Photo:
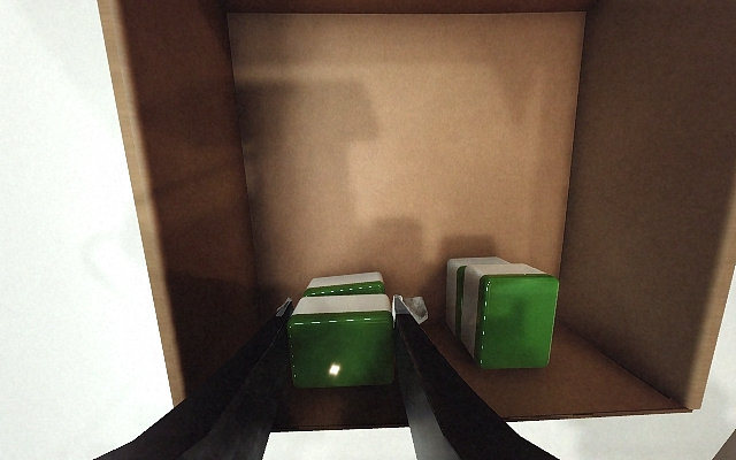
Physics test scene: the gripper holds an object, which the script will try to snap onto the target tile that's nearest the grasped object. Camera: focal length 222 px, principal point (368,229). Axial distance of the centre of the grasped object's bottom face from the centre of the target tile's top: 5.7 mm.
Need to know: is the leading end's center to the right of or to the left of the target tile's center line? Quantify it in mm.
Right, 0.1 mm

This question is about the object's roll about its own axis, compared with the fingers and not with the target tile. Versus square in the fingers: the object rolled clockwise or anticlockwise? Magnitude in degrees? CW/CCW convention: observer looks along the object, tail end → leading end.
0°

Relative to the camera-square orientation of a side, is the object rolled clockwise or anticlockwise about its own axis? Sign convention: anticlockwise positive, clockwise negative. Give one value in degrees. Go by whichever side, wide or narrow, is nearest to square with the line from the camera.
9

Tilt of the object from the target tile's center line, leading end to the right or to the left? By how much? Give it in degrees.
0°

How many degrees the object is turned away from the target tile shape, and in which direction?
3° clockwise

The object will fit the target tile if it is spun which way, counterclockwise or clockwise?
counterclockwise
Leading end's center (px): (345,323)
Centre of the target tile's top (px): (346,317)
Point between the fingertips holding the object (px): (344,311)
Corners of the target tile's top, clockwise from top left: (301,292), (384,284), (389,340), (310,348)
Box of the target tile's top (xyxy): [301, 284, 389, 348]
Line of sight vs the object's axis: 35°
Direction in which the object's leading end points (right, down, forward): [-0.02, -0.20, 0.98]
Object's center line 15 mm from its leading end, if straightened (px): (343,342)
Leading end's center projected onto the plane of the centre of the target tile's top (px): (346,317)
